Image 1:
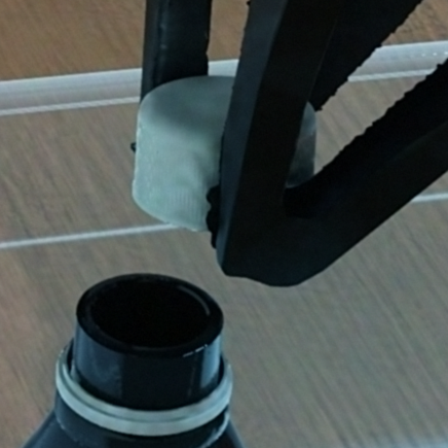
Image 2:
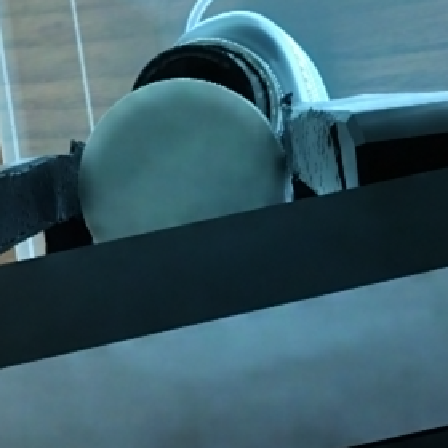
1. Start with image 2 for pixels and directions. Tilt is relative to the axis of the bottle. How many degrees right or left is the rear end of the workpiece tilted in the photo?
9° right.

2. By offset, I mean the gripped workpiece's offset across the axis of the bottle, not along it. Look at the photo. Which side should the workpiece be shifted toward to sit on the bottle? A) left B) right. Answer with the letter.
A

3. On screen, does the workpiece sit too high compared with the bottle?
No

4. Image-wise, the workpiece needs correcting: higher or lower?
Higher

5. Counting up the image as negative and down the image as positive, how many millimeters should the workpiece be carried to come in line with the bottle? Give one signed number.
-11.3 mm
